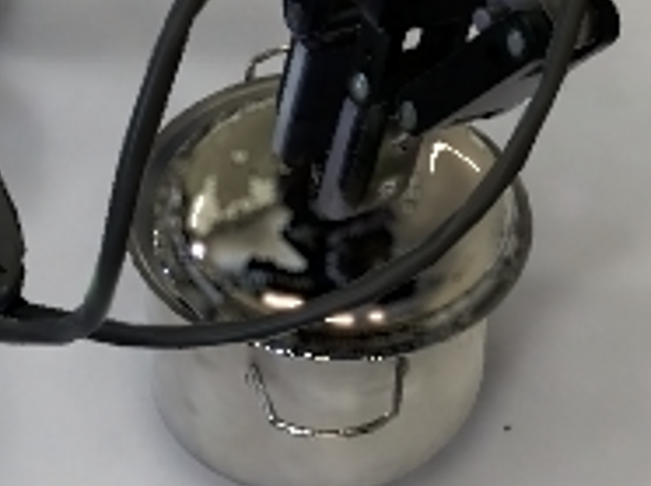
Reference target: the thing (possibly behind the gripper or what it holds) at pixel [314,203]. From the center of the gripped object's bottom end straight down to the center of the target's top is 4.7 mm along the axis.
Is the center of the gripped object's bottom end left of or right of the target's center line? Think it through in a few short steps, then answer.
Leading end at (344,217), target at (314,203)
Gap along the axis ≈ 4.7 mm
Pushed straight on, it lands at (344,229)
Its miss has a component of 29.7 px right
Scale that way ≈ 3.97 px/mm
Offset = 29.7 / 3.97 = 7.5 mm
So: Right

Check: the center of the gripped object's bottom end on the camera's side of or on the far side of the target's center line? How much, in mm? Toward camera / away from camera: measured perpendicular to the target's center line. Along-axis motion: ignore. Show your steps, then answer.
Leading end at (344,217), target at (314,203)
Gap along the axis ≈ 4.7 mm
Pushed straight on, it lands at (344,229)
Its miss has a component of 27.5 px towards the camera
Scale that way ≈ 2.95 px/mm
Offset = 27.5 / 2.95 = 9.3 mm
So: Camera's side, 9.3 mm

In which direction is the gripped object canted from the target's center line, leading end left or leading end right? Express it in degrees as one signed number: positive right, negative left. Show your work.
Leading end at (344,217)
10 mm back along its center line: (345,189)
If it were straight, that would be at (343,190)
The difference has a component of 1.9 px right
At about 4.04 px/mm, that's 1.9 / 4.04 = 0.5 mm
Its upper end leans asin(0.5 / 10) = 3° that way, so its leading end points left
So: -3

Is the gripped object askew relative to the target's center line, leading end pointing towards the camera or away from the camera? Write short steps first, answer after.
If it were straight, the gripped object would be seen about 42° from end-on
It's seen about 44° from end-on
Its upper end leans 44 - 42 = 2° away from the camera, so its leading end points towards the camera
So: Towards
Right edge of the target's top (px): (503,197)
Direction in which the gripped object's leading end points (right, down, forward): [-0.13, 0.76, 0.64]
